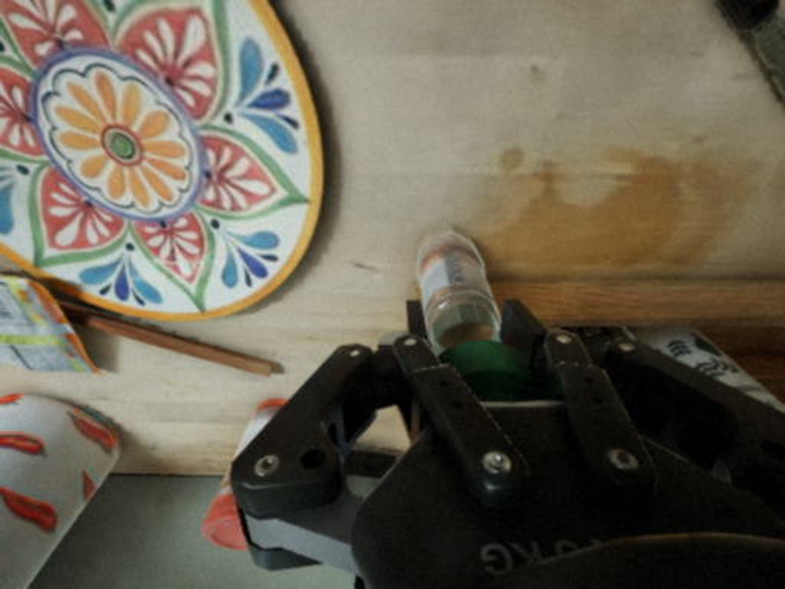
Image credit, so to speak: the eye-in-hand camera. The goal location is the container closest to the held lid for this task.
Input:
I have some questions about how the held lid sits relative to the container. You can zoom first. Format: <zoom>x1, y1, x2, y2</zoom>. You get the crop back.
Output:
<zoom>340, 230, 590, 480</zoom>
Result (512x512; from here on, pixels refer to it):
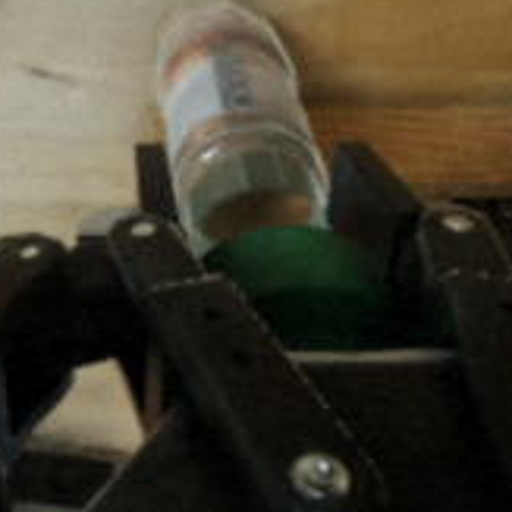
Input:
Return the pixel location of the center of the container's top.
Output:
(261, 240)
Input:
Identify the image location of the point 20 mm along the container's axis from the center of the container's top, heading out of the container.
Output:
(276, 301)
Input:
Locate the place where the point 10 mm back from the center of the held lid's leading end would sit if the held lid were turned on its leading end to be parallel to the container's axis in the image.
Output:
(287, 342)
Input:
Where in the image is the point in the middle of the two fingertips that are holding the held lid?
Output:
(244, 177)
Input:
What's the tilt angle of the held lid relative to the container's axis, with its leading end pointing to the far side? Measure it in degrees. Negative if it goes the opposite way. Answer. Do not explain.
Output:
-1
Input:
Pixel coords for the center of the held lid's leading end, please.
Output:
(277, 302)
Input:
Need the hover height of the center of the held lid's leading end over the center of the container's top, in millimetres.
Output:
33.5
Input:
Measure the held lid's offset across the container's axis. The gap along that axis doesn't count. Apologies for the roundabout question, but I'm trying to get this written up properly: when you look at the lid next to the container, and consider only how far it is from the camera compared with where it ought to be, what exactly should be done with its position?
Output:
Move it farther from the camera
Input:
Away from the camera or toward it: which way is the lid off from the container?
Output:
toward
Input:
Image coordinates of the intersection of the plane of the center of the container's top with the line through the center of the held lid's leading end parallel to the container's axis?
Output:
(250, 196)
